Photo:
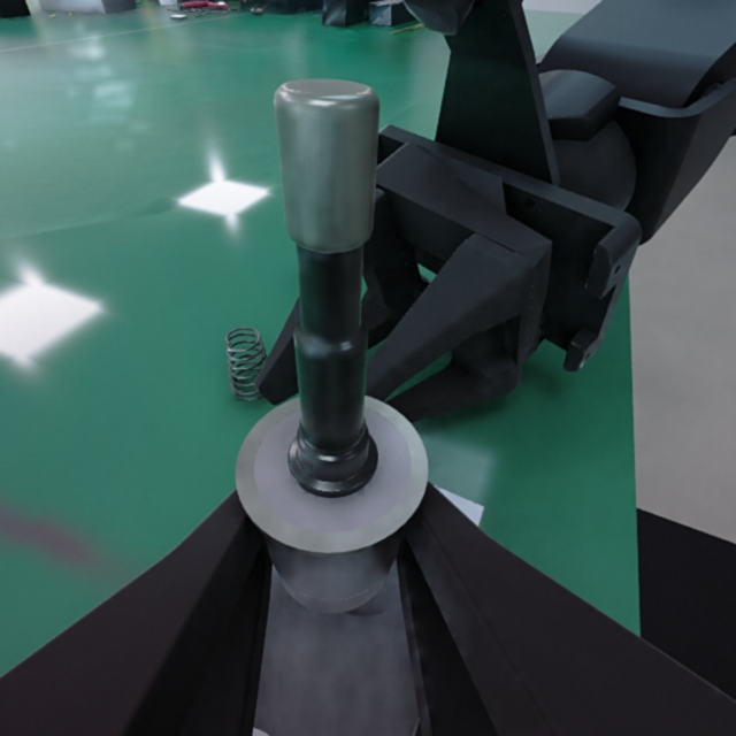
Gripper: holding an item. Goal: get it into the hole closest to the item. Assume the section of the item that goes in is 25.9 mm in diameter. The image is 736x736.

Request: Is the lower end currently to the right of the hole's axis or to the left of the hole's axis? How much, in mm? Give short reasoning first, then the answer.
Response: Lower end at (334, 550), hole at (362, 548)
Gap along the axis ≈ 12.2 mm
Pushed straight in, it lands at (335, 573)
Its miss has a component of 26.6 px to the left
Scale that way ≈ 4.23 px/mm
Offset = 26.6 / 4.23 = 6.3 mm
Answer: 6.3 mm left
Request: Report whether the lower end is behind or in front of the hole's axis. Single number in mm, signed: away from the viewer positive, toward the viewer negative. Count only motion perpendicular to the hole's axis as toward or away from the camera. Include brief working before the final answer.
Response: Lower end at (334, 550), hole at (362, 548)
Gap along the axis ≈ 12.2 mm
Pushed straight in, it lands at (335, 573)
Its miss has a component of 24.0 px toward the viewer
Scale that way ≈ 4.31 px/mm
Offset = 24.0 / 4.31 = 5.6 mm
Answer: -5.6
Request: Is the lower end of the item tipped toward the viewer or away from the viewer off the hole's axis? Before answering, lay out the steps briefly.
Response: If it were straight, the item would be seen about 23° from end-on
It's seen about 25° from end-on
Its top leans 25 - 23 = 2° away from the viewer, so its lower end points toward the viewer
Answer: toward
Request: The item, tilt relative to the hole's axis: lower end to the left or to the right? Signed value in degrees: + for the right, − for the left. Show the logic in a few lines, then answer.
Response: Lower end at (334, 550)
50 mm back along its center line: (332, 380)
If it were straight, that would be at (327, 390)
The difference has a component of 3.7 px to the right
At about 7.57 px/mm, that's 3.7 / 7.57 = 0.5 mm
Its top leans asin(0.5 / 50) = 1° that way, so its lower end points to the left
Answer: -1
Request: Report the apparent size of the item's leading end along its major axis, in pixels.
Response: 117
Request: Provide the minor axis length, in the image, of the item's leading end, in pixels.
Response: 113
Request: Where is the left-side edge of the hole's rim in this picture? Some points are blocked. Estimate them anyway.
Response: (302, 549)
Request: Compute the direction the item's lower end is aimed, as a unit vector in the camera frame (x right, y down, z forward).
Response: [-0.04, 0.74, 0.67]
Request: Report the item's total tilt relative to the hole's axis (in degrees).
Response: 2
